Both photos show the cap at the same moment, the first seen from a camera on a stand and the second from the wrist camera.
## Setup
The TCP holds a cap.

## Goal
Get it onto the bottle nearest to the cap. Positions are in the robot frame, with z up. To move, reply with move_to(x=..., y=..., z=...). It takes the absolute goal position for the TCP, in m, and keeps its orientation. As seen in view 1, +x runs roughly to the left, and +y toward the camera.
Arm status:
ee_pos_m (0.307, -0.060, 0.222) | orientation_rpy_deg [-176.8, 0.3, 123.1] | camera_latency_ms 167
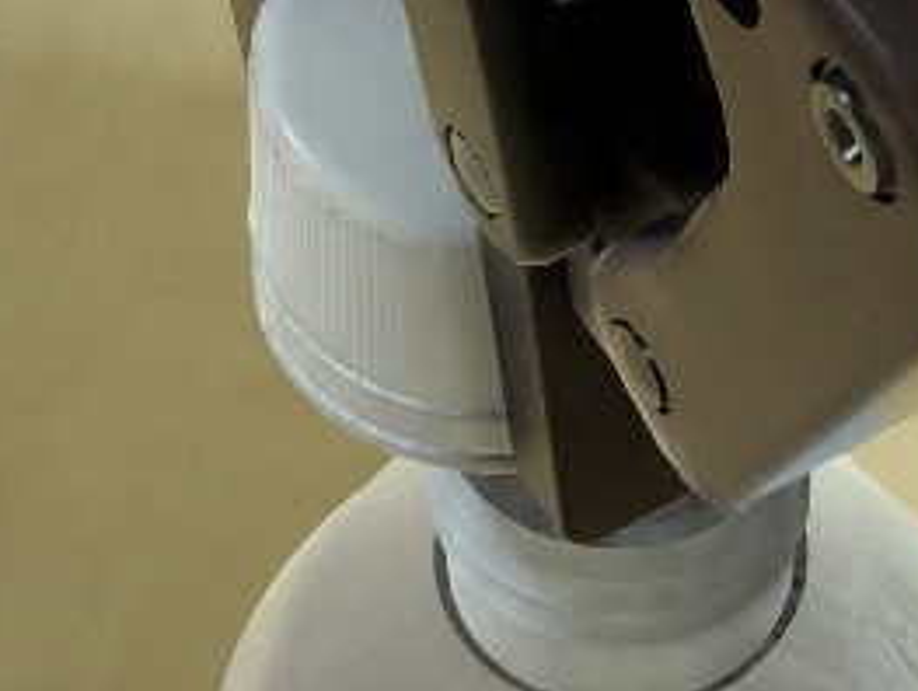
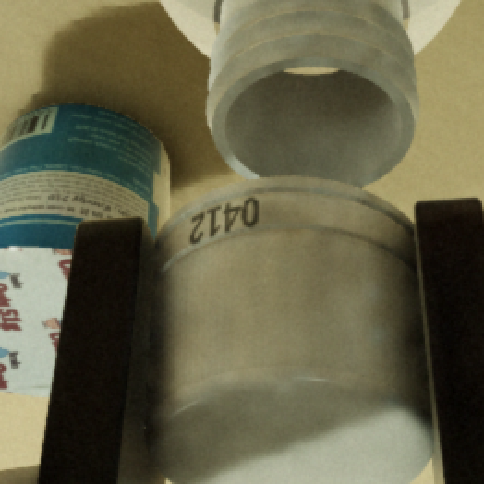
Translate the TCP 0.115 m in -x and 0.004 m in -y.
move_to(x=0.192, y=-0.064, z=0.222)
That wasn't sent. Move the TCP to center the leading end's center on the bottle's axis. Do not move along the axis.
move_to(x=0.300, y=-0.060, z=0.222)
